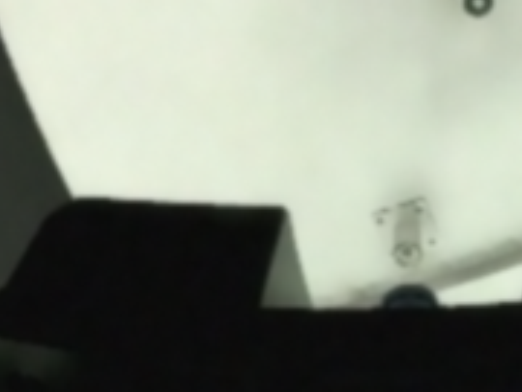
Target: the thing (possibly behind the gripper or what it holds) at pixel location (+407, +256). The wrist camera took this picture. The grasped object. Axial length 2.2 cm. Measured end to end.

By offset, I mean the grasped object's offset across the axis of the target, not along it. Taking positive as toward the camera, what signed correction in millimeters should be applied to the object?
-6.6 mm

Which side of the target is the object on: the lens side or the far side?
the lens side

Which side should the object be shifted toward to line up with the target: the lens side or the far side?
the far side
